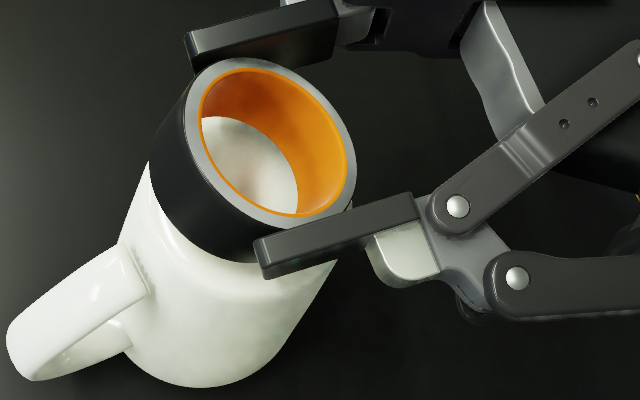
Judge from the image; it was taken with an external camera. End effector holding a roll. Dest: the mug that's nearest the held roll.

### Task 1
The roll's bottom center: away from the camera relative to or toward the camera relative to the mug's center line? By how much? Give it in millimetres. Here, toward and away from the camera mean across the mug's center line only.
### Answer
toward, 3.9 mm

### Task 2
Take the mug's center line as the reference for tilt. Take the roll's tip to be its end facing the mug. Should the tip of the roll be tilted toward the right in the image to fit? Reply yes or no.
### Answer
yes

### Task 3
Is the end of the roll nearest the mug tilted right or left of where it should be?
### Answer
left

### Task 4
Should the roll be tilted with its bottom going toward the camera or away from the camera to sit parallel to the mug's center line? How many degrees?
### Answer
away, 10°

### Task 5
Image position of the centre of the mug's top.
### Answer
(254, 191)

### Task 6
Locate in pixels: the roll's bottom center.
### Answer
(235, 179)

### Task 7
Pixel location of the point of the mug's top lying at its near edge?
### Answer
(214, 277)

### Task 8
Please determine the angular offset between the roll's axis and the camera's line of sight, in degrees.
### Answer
38°

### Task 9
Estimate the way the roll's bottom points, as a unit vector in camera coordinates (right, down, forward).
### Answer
[-0.53, 0.42, 0.73]

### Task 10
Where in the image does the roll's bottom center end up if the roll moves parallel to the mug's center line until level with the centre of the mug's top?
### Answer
(229, 193)

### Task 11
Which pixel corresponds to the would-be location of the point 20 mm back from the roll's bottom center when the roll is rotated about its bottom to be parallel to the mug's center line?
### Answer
(250, 144)

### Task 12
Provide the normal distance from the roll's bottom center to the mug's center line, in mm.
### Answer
7.2 mm
